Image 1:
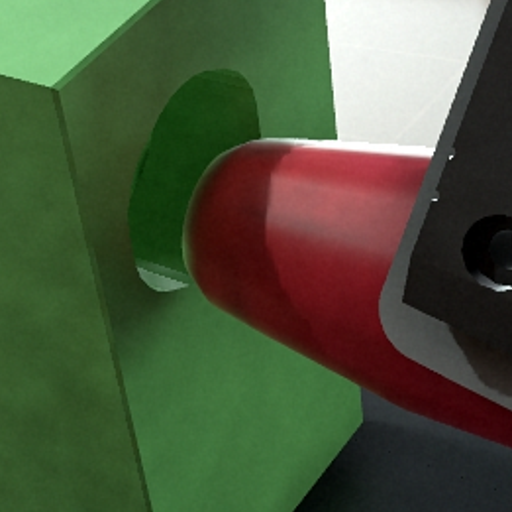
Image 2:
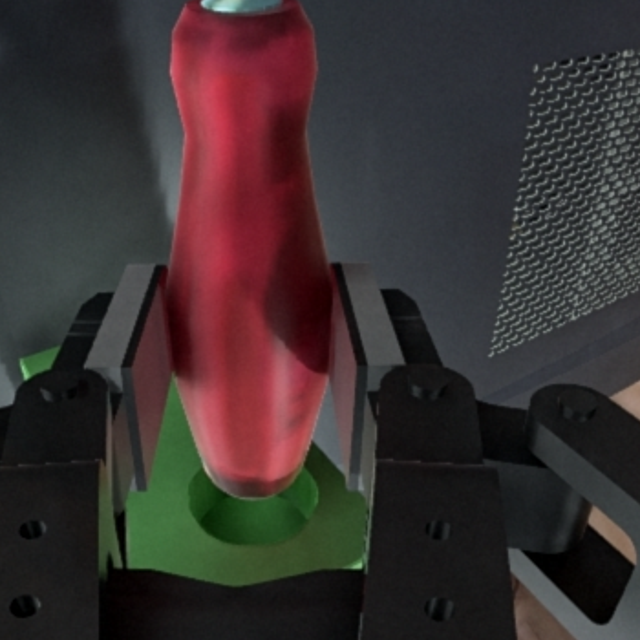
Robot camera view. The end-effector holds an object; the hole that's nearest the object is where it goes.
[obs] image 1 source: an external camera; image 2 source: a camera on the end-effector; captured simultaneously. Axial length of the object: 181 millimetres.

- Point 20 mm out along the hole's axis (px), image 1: (348, 225)
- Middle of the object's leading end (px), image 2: (253, 473)
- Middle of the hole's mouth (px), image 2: (252, 493)
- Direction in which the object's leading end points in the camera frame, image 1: [-0.71, -0.24, 0.67]
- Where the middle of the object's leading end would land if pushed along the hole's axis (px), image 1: (191, 207)
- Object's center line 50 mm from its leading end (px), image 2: (249, 284)
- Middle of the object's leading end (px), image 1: (212, 214)
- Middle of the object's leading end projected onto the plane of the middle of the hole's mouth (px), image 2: (254, 482)
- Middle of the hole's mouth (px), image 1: (197, 181)
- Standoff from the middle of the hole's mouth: 3 mm
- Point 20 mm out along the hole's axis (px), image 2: (250, 429)
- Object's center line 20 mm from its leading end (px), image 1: (365, 257)
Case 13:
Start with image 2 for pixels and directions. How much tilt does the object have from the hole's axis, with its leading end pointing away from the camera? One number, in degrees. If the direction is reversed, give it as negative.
1
